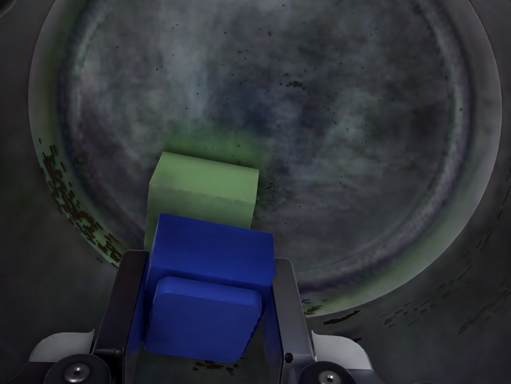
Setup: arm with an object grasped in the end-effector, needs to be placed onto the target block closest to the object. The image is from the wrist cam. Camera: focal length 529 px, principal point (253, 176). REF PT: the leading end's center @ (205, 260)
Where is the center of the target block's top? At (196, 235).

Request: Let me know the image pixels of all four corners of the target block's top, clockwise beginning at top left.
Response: (148, 182), (256, 202), (238, 282), (141, 264)

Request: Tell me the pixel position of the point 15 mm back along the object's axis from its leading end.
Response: (202, 302)

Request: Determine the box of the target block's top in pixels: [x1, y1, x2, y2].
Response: [141, 182, 256, 282]

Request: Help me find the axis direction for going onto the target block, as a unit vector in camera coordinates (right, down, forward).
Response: [0.06, -0.52, 0.85]

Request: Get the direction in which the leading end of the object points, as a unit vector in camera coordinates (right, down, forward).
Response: [-0.02, -0.63, 0.78]

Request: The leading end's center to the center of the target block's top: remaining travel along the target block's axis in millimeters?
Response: 11 mm

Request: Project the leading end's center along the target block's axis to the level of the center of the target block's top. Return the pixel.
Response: (210, 237)

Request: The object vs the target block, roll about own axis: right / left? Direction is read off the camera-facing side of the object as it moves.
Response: Right

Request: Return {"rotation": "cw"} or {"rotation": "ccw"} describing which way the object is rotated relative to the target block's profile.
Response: {"rotation": "cw"}

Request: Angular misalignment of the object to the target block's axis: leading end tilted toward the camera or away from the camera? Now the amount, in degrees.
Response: 6 degrees toward

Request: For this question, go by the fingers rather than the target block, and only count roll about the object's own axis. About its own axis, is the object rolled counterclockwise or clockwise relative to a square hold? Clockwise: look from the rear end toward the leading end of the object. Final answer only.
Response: Clockwise

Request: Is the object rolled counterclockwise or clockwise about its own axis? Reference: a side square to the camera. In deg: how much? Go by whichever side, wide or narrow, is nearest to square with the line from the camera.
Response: 10 degrees clockwise

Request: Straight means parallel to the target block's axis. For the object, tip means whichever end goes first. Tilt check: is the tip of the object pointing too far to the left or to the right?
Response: left

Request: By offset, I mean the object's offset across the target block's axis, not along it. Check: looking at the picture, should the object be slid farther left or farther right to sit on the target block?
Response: Farther left

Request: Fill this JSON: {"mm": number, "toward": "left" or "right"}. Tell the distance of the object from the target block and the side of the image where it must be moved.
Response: {"mm": 4, "toward": "left"}
